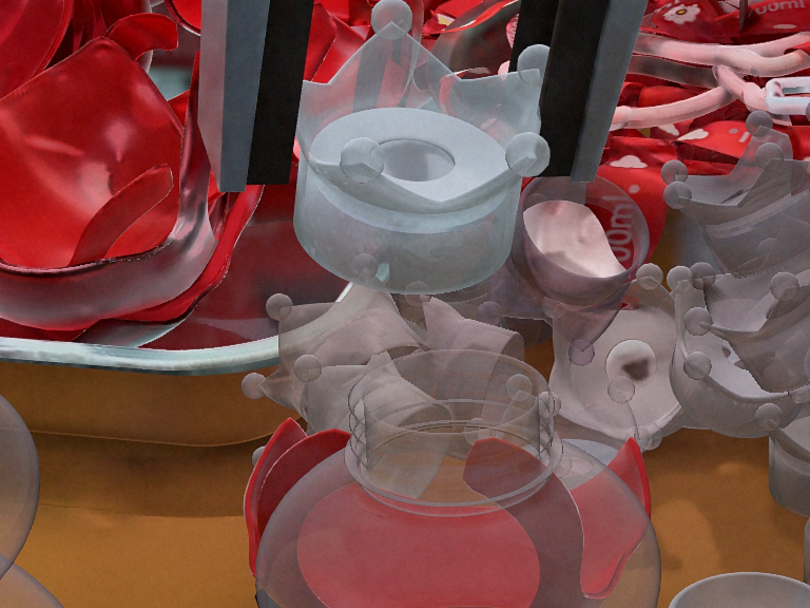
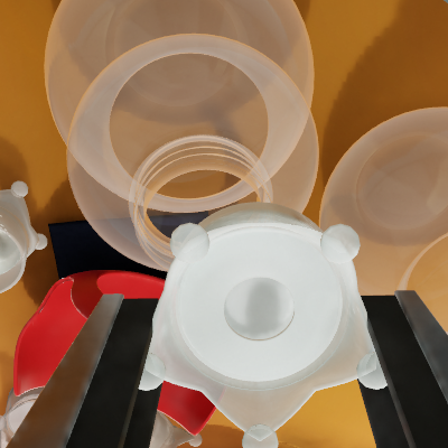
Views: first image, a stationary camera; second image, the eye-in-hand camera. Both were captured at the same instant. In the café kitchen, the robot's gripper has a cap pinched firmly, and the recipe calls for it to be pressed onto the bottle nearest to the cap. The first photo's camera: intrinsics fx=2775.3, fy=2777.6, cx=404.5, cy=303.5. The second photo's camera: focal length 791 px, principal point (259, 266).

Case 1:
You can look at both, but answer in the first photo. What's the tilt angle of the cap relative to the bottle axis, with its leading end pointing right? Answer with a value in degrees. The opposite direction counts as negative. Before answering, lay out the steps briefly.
Leading end at (402, 229)
30 mm back along its center line: (421, 85)
If it were straight, that would be at (395, 68)
The difference has a component of 25.5 px right
At about 5.89 px/mm, that's 25.5 / 5.89 = 4.3 mm
Its rear end leans asin(4.3 / 30) = 8° that way, so its leading end points left
=> -8
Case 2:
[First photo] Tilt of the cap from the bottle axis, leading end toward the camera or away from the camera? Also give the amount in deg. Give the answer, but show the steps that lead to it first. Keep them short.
If it were straight, the cap would be seen about 67° from end-on
It's seen about 55° from end-on
Its rear end leans 67 - 55 = 12° toward the camera, so its leading end points away from the camera
=> 12° away
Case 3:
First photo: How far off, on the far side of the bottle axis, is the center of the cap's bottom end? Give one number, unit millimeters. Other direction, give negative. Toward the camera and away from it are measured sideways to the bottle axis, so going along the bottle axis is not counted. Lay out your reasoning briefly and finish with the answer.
The first photo: leading end at (402, 229), bottle at (449, 390)
The second photo: leading end at (256, 283), bottle at (206, 225)
Let g be the gap along the axis, d the offset away from the first photo's camera, and s the offset to the right in the first photo
s ≈ -7.0 mm
In the first photo it looks 28.5 mm out along the axis: 0.89 g + 0.45 d = 28.5
In the second photo it looks 14.9 mm out along the axis: 0.52 g + 0.8 d - 0.3 s = 14.9
Solving: g = 35.6 mm, d = -7.2 mm
=> -7.2
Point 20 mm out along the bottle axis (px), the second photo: (213, 266)
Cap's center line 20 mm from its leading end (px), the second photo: (260, 319)
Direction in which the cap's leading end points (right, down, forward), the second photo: [-0.05, -0.35, 0.94]
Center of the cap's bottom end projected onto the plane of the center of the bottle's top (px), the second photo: (237, 205)
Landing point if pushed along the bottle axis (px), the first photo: (411, 410)
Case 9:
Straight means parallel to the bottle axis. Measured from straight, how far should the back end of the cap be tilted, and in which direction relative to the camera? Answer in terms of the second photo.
15°, away from the camera
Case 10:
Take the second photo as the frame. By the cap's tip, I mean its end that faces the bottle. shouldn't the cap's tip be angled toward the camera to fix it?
yes
